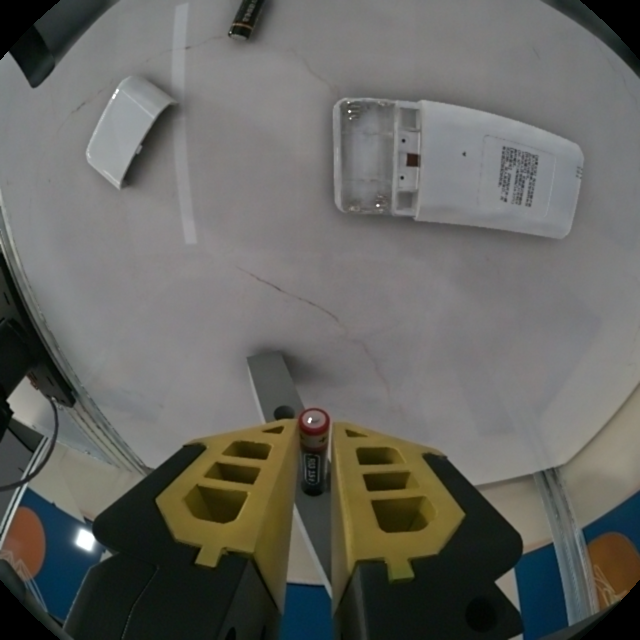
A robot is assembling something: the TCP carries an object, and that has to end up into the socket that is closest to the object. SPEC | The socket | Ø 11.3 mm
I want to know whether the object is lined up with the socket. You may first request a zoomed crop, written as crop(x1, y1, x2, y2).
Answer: crop(280, 430, 380, 530)
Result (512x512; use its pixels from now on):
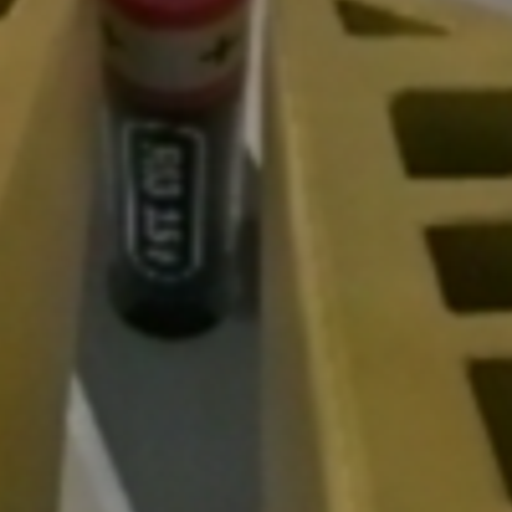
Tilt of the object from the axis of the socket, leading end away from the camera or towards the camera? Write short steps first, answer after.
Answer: If it were straight, the object would be seen about 22° from end-on
It's seen about 26° from end-on
Its rear end leans 26 - 22 = 4° away from the camera, so its leading end points towards the camera
=> towards
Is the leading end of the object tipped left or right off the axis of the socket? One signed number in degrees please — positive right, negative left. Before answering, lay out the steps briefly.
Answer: Leading end at (174, 254)
30 mm back along its center line: (174, 63)
If it were straight, that would be at (183, 89)
The difference has a component of 10.0 px left
At about 14.77 px/mm, that's 10.0 / 14.77 = 0.7 mm
Its rear end leans asin(0.7 / 30) = 1° that way, so its leading end points right
=> 1
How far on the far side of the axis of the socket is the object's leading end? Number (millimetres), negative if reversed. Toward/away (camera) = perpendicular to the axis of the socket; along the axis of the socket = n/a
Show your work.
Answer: Leading end at (174, 254), socket at (172, 282)
Gap along the axis ≈ 3.0 mm
Pushed straight in, it lands at (173, 266)
Its miss has a component of 15.7 px away from the camera
Scale that way ≈ 10.34 px/mm
Offset = 15.7 / 10.34 = 1.5 mm
=> 1.5
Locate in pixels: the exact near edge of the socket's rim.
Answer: (168, 341)
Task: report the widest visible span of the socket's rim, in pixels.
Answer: 132 px
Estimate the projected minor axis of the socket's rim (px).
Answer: 116 px
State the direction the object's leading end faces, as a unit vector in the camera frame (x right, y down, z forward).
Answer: [-0.02, 0.85, 0.52]
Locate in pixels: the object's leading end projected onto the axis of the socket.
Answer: (172, 270)
